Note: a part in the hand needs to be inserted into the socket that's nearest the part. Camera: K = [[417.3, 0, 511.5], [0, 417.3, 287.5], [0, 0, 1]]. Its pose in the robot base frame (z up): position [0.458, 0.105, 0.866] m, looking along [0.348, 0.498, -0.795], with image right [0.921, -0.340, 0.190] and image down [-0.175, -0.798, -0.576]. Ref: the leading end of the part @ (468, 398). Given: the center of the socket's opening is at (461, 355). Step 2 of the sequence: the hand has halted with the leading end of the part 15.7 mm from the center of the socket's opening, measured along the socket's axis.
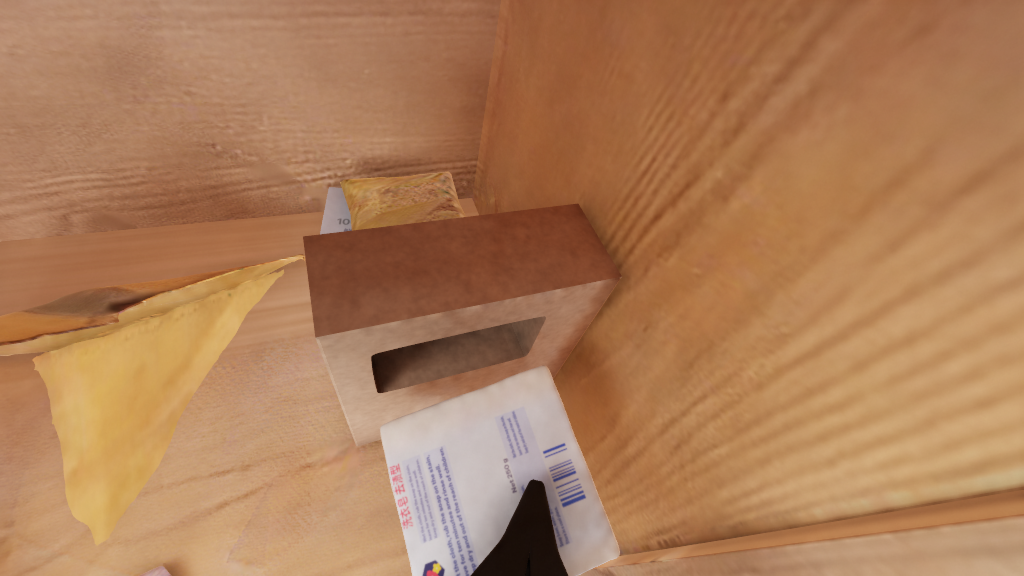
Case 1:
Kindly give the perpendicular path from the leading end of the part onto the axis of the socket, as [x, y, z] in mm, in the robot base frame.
[0.3, 0.0, 10.7]

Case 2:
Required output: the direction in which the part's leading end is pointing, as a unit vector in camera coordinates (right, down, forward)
[-0.35, -0.86, 0.37]

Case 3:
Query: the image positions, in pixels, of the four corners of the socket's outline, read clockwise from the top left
(369, 354), (548, 314), (527, 356), (376, 395)

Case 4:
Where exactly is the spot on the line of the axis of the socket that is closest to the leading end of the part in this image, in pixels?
(471, 388)

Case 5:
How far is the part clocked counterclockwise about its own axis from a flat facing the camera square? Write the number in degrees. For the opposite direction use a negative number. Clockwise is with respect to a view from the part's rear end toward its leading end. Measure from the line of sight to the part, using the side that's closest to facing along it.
4

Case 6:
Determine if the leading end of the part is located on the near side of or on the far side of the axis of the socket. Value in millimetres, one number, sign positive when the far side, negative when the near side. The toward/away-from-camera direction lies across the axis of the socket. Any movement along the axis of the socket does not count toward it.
10

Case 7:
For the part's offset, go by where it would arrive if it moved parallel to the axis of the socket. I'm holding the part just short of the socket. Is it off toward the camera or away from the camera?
It's off away from the camera.

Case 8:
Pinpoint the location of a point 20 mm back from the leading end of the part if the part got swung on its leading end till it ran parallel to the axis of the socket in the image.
(481, 442)

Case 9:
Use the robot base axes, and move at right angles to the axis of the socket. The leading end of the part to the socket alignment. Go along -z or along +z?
+z

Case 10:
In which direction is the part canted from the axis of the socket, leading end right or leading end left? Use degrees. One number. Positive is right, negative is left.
-1

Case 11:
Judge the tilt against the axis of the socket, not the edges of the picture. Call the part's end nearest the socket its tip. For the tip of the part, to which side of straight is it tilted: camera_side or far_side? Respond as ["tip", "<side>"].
["tip", "camera_side"]

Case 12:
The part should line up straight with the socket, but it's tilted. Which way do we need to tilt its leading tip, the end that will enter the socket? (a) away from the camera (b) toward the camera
a

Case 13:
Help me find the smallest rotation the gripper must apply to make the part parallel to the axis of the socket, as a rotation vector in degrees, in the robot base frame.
[-8, 0, -2]

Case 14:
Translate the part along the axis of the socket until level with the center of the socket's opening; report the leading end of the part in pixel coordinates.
(458, 366)

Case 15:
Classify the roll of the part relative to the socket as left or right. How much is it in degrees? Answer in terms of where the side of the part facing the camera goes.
16° left
